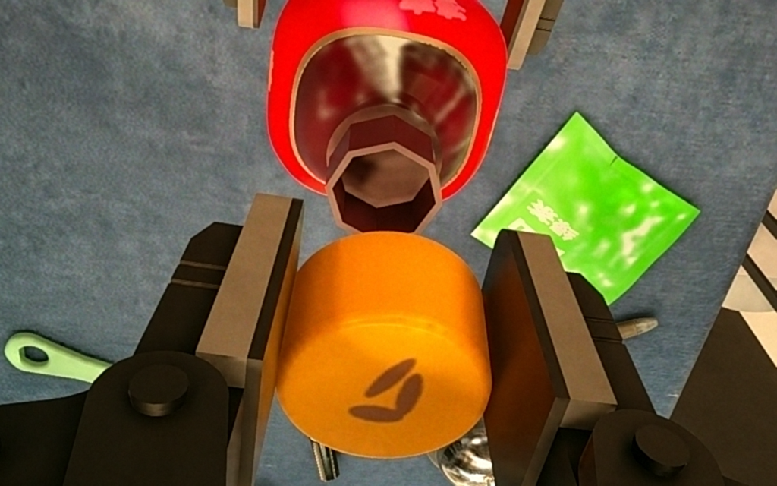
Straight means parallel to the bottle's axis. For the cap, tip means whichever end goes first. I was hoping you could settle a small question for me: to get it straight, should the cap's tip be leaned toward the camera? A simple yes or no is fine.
No

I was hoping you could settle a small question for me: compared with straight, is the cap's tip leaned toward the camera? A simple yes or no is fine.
Yes

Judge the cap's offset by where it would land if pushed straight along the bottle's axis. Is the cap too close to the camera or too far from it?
Too close
